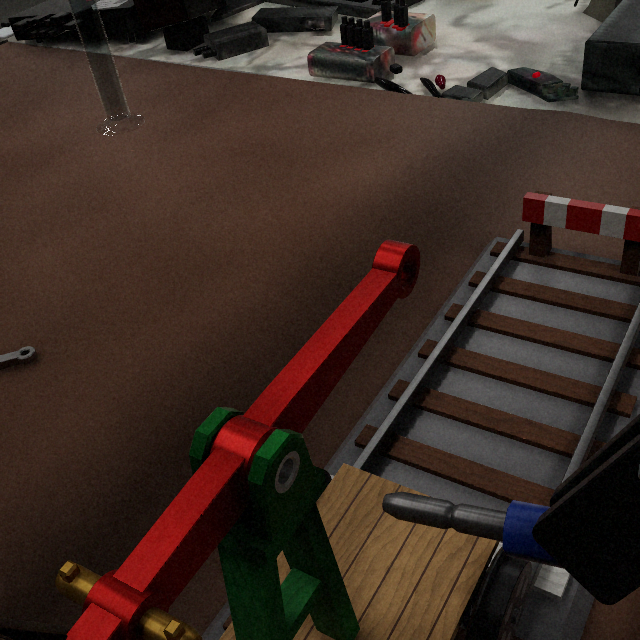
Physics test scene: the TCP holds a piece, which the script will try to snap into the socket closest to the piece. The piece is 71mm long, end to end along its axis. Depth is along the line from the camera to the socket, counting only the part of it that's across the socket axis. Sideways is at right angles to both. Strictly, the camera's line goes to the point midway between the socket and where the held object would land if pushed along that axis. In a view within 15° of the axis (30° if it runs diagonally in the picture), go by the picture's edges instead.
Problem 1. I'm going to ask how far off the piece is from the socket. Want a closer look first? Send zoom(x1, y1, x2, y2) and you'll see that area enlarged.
zoom(250, 310, 570, 630)
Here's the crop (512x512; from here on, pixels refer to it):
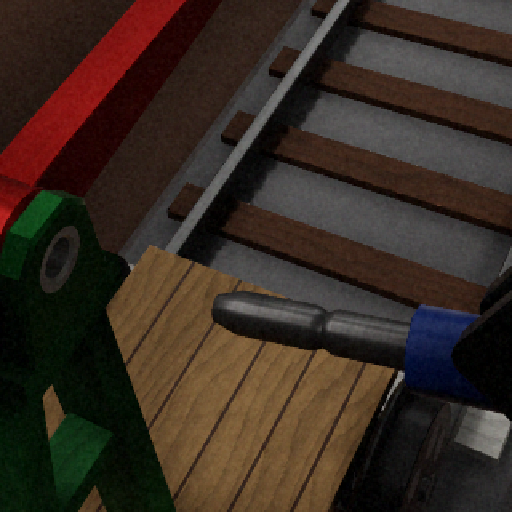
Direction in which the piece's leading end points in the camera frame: [-0.89, -0.08, 0.46]
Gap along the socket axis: 29.3 mm
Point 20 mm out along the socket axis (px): (161, 300)
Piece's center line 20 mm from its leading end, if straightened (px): (334, 355)
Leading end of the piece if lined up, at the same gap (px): (211, 321)
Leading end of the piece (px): (216, 307)
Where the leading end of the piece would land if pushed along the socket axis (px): (64, 246)
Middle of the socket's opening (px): (59, 259)
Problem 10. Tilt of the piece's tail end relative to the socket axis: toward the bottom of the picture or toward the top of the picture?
Up
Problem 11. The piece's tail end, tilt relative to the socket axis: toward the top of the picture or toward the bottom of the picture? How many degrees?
10° up
